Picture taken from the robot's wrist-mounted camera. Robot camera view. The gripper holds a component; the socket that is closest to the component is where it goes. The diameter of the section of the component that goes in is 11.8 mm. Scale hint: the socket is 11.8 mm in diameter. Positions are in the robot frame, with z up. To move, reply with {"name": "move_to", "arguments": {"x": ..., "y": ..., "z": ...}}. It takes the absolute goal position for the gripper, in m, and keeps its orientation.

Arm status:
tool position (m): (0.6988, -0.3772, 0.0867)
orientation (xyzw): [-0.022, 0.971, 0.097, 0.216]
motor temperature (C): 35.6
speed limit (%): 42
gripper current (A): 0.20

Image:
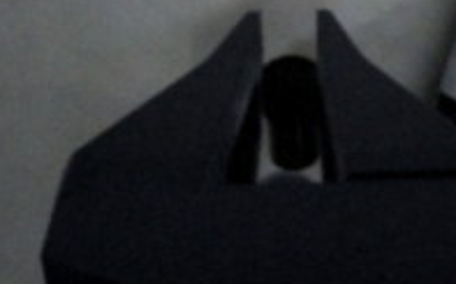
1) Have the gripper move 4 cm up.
{"name": "move_to", "arguments": {"x": 0.6988, "y": -0.3772, "z": 0.1267}}
